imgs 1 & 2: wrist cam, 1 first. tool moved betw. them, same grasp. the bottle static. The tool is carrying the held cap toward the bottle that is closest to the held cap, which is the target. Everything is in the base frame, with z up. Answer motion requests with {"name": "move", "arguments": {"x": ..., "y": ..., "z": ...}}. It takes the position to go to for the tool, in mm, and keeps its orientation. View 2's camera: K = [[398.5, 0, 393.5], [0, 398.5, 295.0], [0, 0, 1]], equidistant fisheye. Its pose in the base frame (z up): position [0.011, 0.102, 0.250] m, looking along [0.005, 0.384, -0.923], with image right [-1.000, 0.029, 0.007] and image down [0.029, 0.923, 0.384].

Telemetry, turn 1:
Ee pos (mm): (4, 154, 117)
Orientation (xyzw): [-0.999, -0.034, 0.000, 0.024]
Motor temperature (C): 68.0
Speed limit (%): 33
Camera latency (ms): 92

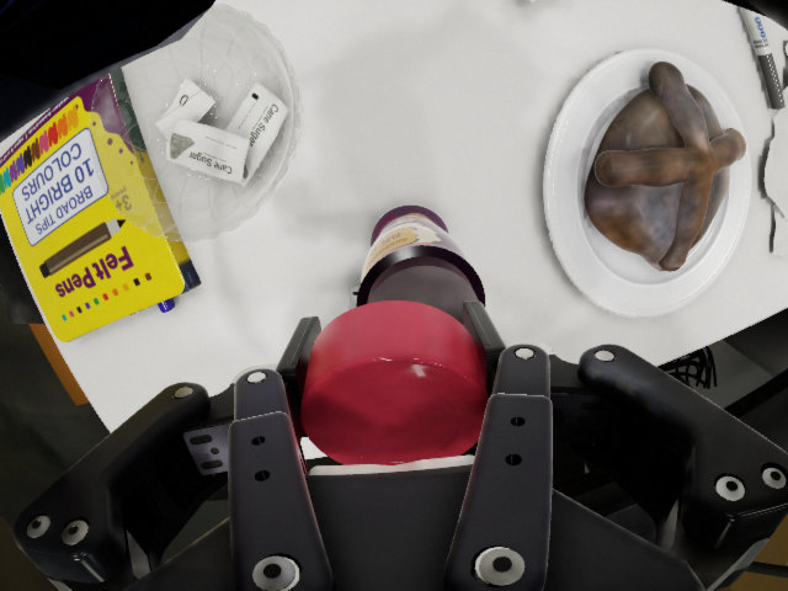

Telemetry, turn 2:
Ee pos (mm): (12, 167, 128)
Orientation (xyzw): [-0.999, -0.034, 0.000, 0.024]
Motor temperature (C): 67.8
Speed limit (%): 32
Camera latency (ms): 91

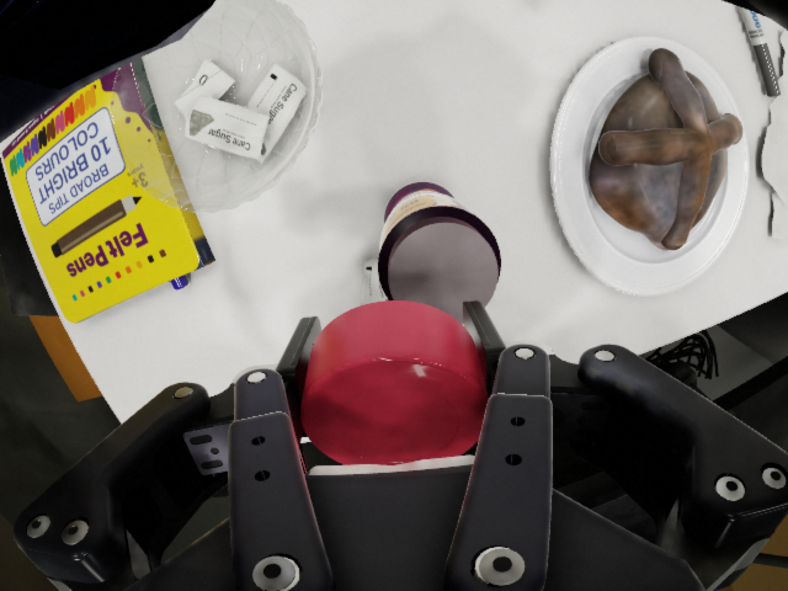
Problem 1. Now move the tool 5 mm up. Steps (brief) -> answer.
Now at (12, 167, 128)
Move by (0, 0, 5)
x: 12 + 0 = 12
y: 167 + 0 = 167
z: 128 + 5 = 133
Final answer: {"name": "move", "arguments": {"x": 12, "y": 167, "z": 133}}
